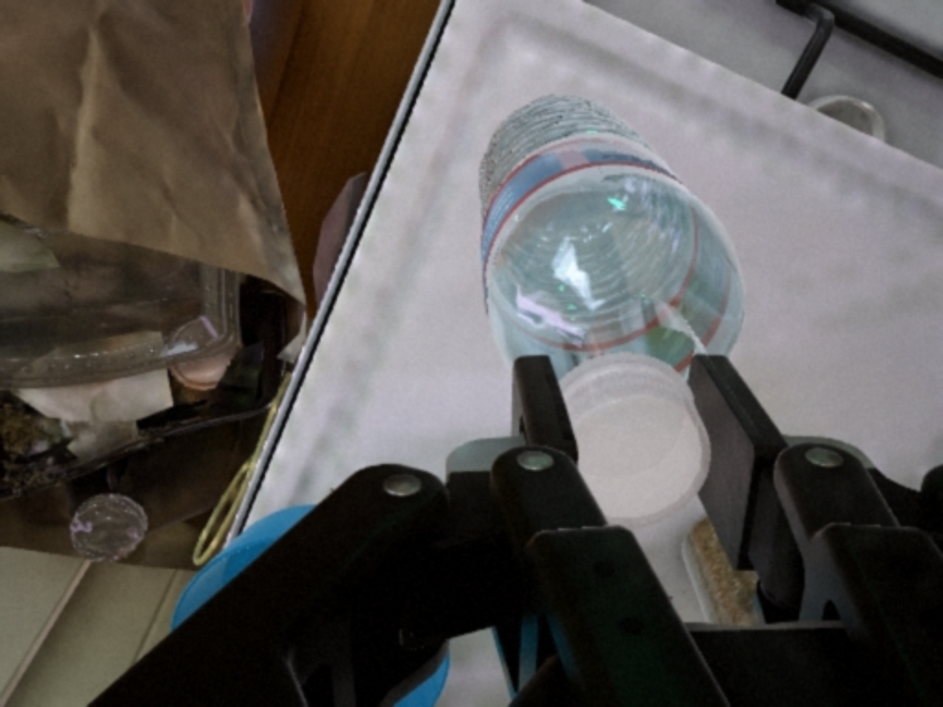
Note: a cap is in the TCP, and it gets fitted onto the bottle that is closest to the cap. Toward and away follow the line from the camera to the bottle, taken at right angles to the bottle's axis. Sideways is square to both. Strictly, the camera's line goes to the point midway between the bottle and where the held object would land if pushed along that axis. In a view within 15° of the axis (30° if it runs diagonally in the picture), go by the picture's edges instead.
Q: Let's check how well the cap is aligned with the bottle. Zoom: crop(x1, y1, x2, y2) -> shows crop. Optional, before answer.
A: crop(430, 200, 790, 560)
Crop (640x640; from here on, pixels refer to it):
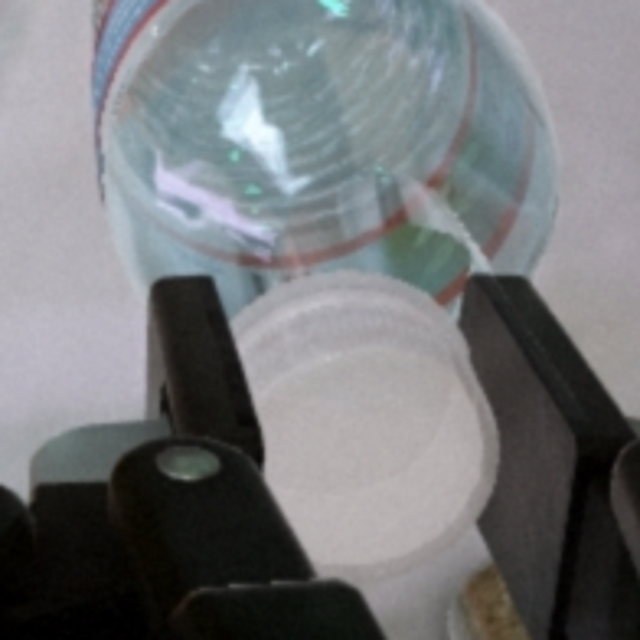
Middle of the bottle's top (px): (396, 327)
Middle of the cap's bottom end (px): (335, 395)
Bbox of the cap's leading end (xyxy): [198, 269, 472, 512]
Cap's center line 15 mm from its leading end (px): (362, 472)
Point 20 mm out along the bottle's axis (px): (435, 410)
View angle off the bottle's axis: 27.2 degrees
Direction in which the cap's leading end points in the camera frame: [-0.02, -0.42, 0.91]
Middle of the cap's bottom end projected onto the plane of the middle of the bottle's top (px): (312, 328)
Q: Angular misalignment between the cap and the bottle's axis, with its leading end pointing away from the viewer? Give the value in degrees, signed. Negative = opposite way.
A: -2.1
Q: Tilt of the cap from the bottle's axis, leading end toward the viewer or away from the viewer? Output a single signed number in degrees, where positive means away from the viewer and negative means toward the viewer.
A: -2.1
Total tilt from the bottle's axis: 2.1 degrees
